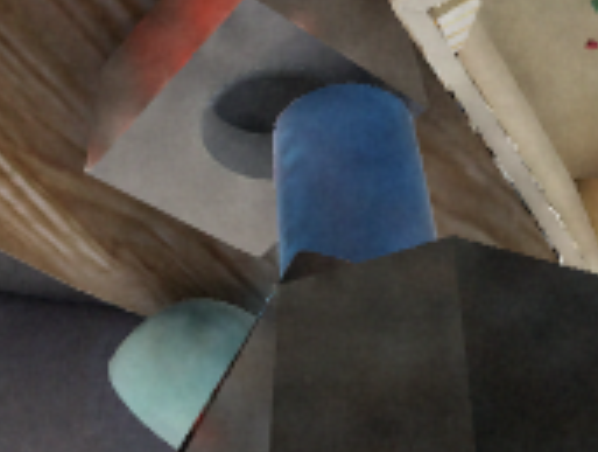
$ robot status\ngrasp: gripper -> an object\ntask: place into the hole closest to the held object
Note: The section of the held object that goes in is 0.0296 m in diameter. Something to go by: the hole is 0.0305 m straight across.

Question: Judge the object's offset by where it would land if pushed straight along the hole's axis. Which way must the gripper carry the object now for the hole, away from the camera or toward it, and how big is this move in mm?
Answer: Toward the camera, 3.3 mm.
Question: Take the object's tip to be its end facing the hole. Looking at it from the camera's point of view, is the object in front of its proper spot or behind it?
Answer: behind
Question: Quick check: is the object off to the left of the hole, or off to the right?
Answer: It's off to the right.
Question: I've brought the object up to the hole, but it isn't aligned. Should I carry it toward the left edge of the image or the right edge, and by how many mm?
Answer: The left edge, 14.0 mm
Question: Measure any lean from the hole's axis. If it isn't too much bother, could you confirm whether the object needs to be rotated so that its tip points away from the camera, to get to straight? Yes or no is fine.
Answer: Yes
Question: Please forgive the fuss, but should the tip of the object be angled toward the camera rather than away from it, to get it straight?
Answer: No
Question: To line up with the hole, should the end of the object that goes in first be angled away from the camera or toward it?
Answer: away
